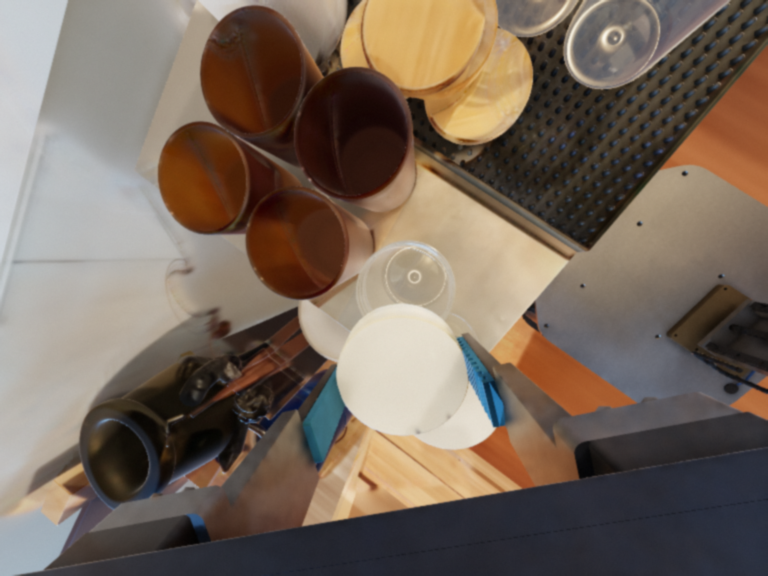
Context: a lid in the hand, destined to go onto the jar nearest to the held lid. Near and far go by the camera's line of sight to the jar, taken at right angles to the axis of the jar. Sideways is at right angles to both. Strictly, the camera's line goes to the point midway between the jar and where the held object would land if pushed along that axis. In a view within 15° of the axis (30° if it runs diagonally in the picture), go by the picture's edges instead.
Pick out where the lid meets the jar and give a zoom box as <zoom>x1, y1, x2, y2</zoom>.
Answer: <zoom>220, 140, 590, 510</zoom>
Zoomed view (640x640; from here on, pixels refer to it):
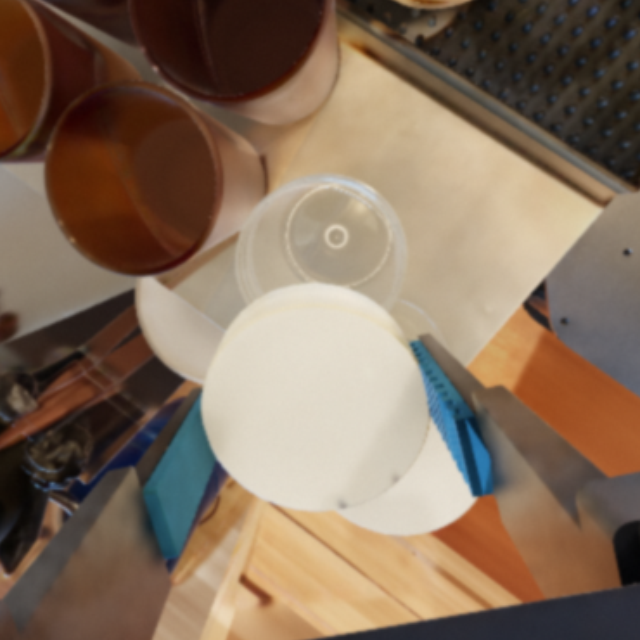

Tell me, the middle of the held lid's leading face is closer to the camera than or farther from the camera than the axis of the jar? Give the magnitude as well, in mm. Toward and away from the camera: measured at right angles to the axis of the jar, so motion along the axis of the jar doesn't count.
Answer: 29.8 mm farther

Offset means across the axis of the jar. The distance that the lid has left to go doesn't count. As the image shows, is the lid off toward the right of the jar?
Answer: Yes

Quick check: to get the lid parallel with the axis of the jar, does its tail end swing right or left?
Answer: Left

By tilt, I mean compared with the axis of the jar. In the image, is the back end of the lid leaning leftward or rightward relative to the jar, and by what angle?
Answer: Rightward, 9°

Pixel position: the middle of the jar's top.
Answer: [315, 266]

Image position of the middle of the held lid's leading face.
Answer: [313, 377]

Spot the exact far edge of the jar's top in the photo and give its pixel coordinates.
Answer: [284, 340]

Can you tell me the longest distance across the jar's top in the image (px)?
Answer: 171

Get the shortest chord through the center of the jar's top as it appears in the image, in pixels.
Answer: 163

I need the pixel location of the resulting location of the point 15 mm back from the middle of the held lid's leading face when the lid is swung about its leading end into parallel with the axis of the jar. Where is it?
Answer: [306, 399]

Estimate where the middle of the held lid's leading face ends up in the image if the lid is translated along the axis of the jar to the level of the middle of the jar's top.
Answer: [318, 361]
